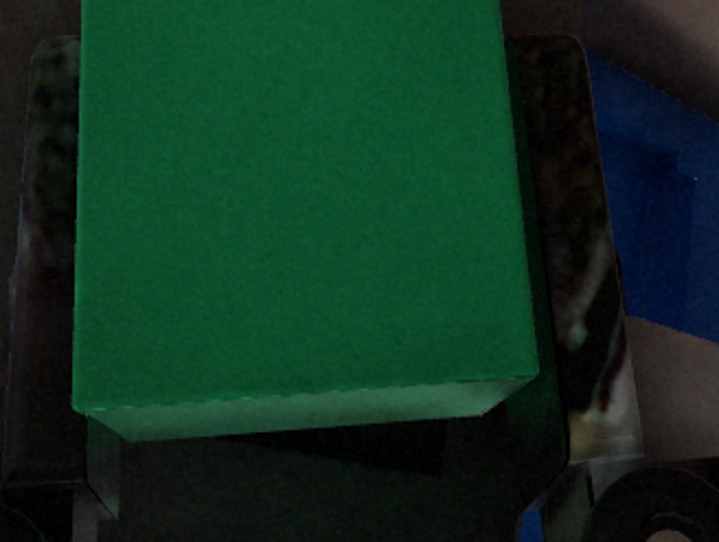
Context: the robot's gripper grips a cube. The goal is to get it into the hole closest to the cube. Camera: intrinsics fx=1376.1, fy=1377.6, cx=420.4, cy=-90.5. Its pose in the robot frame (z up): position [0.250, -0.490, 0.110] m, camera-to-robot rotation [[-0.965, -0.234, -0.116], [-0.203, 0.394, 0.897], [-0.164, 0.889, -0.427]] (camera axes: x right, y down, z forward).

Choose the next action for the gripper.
Turn the cube 13.6 degrees clockwise, as seen from its rear end. Then guide it straight in.

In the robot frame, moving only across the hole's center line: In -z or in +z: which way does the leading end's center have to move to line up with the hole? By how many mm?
0.0 mm

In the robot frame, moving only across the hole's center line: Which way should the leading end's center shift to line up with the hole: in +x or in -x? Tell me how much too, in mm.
0.3 mm +x

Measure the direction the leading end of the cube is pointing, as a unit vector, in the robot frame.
[-0.13, 0.99, 0.00]

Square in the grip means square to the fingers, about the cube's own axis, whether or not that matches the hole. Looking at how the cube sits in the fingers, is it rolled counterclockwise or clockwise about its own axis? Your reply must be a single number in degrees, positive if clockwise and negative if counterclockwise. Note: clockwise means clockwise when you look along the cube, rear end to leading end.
-1.4
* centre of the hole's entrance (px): (299, 259)
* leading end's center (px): (300, 248)
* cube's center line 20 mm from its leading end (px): (300, 205)
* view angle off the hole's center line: 10.9 degrees
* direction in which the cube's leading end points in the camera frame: [-0.08, 0.42, 0.91]

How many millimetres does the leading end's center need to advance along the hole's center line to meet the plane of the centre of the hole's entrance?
Can't tell exactly from nearly end-on: roughly 2 to 18 mm. A look from the side would settle it.
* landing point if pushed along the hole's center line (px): (301, 260)
